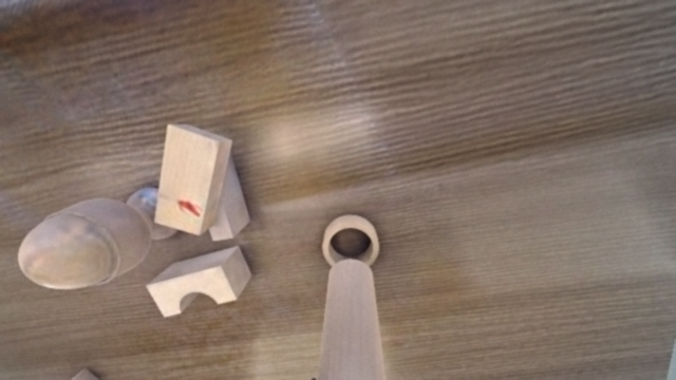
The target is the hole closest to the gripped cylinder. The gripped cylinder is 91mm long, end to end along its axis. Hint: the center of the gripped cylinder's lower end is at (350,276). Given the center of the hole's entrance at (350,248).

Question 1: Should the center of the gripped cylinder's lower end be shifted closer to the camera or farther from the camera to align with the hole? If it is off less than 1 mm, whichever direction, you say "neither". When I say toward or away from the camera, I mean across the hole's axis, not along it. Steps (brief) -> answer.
Leading end at (350,276), hole at (350,248)
Gap along the axis ≈ 14.7 mm
Pushed straight in, it lands at (350,264)
Its miss has a component of 16.1 px farther from the camera
Scale that way ≈ 1.19 px/mm
Offset = 16.1 / 1.19 = 13.5 mm
=> closer

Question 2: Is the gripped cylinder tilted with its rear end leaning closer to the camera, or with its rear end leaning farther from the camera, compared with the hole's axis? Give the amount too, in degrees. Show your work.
Leading end at (350,276)
50 mm back along its center line: (351,348)
If it were straight, that would be at (351,339)
The difference has a component of 10.4 px farther from the camera
At about 1.58 px/mm, that's 10.4 / 1.58 = 6.6 mm
Its rear end leans asin(6.6 / 50) = 8° that way, so its leading end points closer to the camera
=> farther, 8°

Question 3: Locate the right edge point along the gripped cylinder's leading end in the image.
(372,276)

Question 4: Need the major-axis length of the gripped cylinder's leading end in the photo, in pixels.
44 px

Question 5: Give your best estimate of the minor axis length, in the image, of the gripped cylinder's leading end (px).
34 px

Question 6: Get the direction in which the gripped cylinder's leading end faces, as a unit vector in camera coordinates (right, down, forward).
[0.05, -0.40, 0.92]

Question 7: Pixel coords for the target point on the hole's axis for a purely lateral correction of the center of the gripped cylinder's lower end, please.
(350,259)
